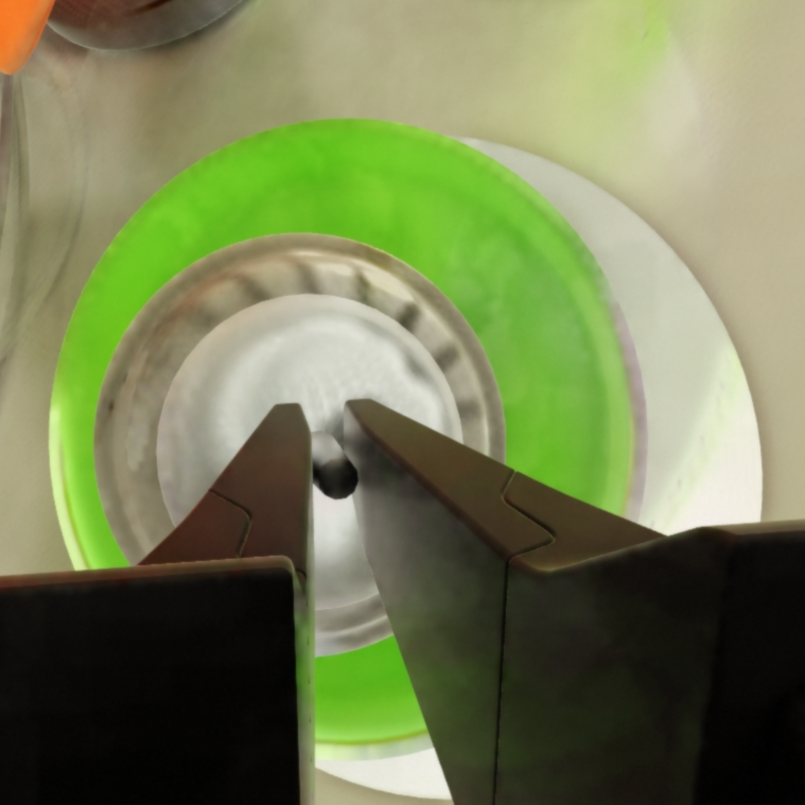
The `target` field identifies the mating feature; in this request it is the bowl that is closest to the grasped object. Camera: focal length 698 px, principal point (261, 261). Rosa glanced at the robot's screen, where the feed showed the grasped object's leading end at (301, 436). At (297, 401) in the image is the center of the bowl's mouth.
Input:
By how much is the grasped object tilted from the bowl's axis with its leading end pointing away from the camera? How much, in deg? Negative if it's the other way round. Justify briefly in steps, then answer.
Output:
Leading end at (301, 436)
30 mm back along its center line: (322, 460)
If it were straight, that would be at (240, 430)
The difference has a component of 78.3 px closer to the camera
At about 5.87 px/mm, that's 78.3 / 5.87 = 13.3 mm
Its rear end leans asin(13.3 / 30) = 26° that way, so its leading end points farther from the camera
So: +26
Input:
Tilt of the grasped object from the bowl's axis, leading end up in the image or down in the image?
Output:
Up
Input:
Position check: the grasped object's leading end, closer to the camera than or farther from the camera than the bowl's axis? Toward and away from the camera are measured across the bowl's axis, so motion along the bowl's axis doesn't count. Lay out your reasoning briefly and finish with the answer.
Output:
Leading end at (301, 436), bowl at (297, 401)
Gap along the axis ≈ 38.1 mm
Pushed straight in, it lands at (352, 441)
Its miss has a component of 60.7 px closer to the camera
Scale that way ≈ 3.77 px/mm
Offset = 60.7 / 3.77 = 16.1 mm
So: Closer
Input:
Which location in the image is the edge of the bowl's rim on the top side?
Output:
(339, 126)
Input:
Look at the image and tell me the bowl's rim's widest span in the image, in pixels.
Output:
618 px
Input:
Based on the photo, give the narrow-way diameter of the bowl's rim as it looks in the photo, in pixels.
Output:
573 px
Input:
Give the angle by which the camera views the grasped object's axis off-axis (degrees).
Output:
9°
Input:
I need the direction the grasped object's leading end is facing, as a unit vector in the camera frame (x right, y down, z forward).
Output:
[-0.05, 0.12, 0.99]
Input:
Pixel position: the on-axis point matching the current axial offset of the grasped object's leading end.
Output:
(236, 388)
